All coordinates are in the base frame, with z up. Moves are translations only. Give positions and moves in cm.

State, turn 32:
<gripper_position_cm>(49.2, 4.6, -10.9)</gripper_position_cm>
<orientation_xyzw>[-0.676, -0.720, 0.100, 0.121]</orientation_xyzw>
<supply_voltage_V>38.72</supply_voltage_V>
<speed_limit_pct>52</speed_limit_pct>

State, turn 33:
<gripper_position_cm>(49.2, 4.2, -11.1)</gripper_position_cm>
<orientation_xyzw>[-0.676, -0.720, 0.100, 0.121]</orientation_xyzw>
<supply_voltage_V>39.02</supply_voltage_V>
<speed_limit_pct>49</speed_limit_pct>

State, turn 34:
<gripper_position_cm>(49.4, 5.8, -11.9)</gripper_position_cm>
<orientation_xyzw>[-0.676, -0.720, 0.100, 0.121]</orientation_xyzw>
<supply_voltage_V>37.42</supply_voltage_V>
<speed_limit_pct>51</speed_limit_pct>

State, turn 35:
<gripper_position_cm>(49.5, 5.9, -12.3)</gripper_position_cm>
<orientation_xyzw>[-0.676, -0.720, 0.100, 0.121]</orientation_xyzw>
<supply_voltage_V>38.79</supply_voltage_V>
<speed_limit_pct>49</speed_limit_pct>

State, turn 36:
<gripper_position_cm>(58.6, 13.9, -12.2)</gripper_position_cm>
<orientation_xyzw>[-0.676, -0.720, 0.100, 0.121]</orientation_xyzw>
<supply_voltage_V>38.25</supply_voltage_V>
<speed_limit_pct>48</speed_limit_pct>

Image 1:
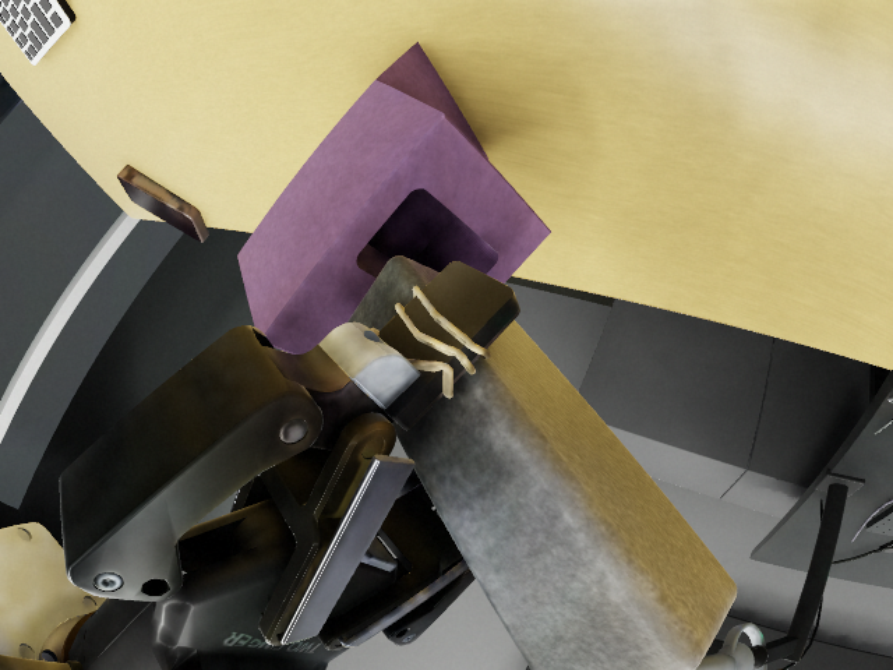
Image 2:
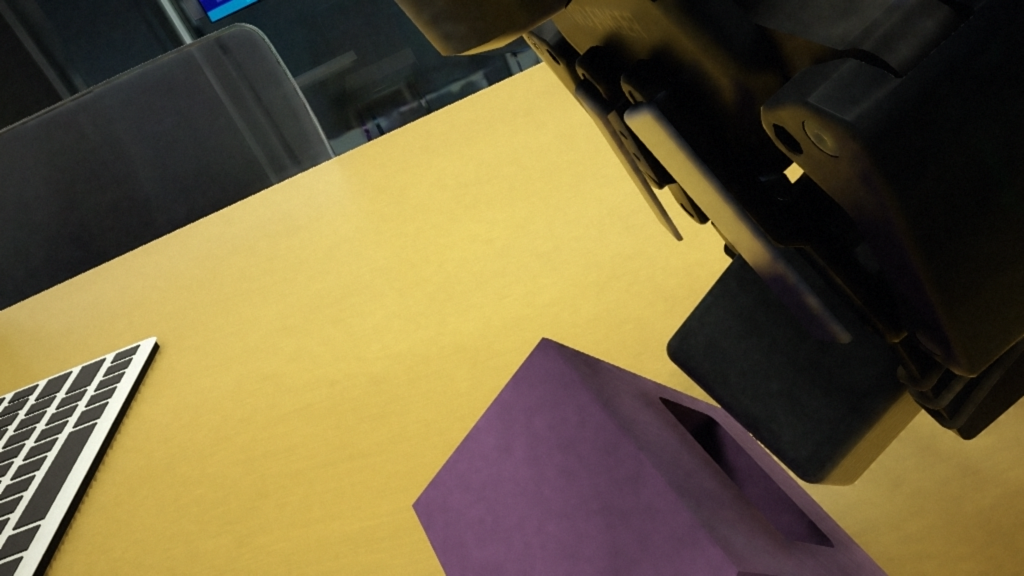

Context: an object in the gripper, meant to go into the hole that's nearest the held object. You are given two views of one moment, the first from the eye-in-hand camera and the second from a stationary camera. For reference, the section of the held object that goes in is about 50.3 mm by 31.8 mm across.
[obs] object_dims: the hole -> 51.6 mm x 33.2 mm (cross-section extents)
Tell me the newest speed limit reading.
48%
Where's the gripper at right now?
(58.6, 13.9, -12.2)
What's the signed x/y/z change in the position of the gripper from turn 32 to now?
(9.4, 9.3, -1.3)
